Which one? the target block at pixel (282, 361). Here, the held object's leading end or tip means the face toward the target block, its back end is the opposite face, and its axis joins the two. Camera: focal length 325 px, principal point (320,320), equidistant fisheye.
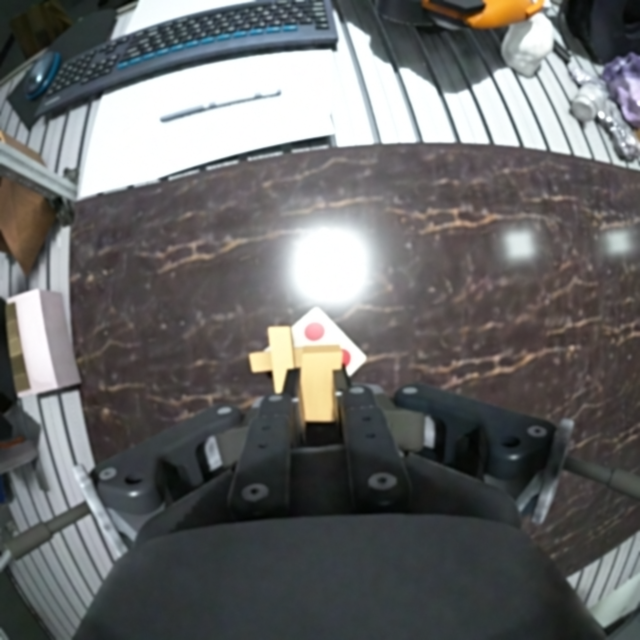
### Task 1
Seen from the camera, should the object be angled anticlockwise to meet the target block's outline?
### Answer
Yes
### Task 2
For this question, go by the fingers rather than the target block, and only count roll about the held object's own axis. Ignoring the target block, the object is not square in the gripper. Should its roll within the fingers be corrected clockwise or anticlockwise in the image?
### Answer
Anticlockwise
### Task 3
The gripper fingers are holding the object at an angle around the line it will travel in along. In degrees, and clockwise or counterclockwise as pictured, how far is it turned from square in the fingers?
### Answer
10 degrees, clockwise
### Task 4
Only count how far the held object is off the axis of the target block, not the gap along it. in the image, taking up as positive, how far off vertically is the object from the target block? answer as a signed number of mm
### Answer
-4.4 mm
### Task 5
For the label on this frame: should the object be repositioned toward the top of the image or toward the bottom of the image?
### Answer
Top
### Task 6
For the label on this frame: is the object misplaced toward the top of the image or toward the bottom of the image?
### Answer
Bottom
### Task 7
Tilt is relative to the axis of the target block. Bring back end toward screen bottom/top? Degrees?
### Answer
Toward screen top, 14°
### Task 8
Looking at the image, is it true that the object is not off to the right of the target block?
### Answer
No
